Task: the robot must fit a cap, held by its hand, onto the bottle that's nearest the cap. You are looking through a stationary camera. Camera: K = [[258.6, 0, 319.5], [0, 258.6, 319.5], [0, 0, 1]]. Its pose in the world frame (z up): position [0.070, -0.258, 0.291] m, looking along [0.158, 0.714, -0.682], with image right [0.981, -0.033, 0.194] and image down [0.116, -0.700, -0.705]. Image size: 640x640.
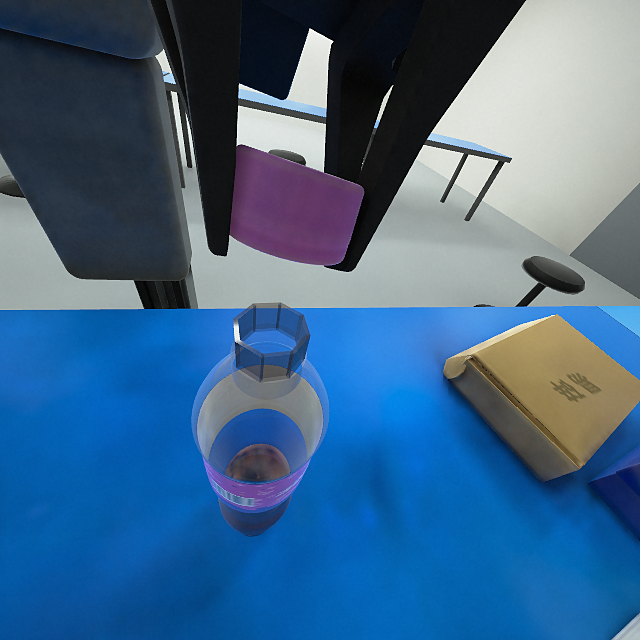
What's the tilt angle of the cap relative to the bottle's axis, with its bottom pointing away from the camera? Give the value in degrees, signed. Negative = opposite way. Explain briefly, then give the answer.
If it were straight, the cap would be seen about 62° from end-on
It's seen about 75° from end-on
Its top leans 75 - 62 = 13° away from the camera, so its bottom points toward the camera
=> -13

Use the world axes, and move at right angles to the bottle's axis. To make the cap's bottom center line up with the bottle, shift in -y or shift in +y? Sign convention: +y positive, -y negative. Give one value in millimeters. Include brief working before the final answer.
Move right ≈ -1.5 mm, along [1.00, 0.02, 0.00]
Move away from the camera ≈ -3.3 mm, along [-0.02, 1.00, 0.00]
y: -1.5 × 0.02 + -3.3 × 1.0 = -3.3 mm
=> -3.3

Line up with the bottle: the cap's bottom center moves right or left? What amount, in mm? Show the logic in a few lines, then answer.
Bottom at [286, 240], bottle at [272, 326]
Gap along the axis ≈ 28.5 mm
Pushed straight on, it lands at [277, 320]
Its miss has a component of 4.6 px right
Scale that way ≈ 3.14 px/mm
Offset = 4.6 / 3.14 = 1.5 mm
=> left, 1.5 mm

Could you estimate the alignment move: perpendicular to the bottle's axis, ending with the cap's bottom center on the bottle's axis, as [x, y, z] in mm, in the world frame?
[-1.4, -3.3, 0.0]

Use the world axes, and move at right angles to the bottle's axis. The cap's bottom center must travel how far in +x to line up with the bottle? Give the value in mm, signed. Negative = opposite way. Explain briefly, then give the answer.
Move right ≈ -1.5 mm, along [1.00, 0.02, 0.00]
Move away from the camera ≈ -3.3 mm, along [-0.02, 1.00, 0.00]
x: -1.5 × 1.0 + -3.3 × -0.02 = -1.4 mm
=> -1.4

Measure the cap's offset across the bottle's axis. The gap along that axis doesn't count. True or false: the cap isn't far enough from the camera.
False

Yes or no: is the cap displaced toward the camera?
No

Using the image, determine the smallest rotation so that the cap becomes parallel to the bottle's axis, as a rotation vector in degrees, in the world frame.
[13, -6, 0]

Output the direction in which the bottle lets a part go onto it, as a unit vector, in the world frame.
[0.00, 0.00, -1.00]

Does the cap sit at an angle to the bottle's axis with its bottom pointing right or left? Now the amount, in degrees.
left, 7 degrees

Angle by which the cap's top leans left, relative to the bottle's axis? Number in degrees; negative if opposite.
-7

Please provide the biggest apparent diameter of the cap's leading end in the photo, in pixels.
124 px

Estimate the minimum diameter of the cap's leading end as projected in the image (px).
32 px

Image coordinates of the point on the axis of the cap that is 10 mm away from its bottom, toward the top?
[296, 199]

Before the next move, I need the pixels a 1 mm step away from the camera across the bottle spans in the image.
2.3

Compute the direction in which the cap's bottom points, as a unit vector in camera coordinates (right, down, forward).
[-0.29, 0.83, 0.48]

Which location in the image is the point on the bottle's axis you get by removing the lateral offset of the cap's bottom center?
[280, 246]

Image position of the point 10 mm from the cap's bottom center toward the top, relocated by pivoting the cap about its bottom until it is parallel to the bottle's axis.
[291, 200]
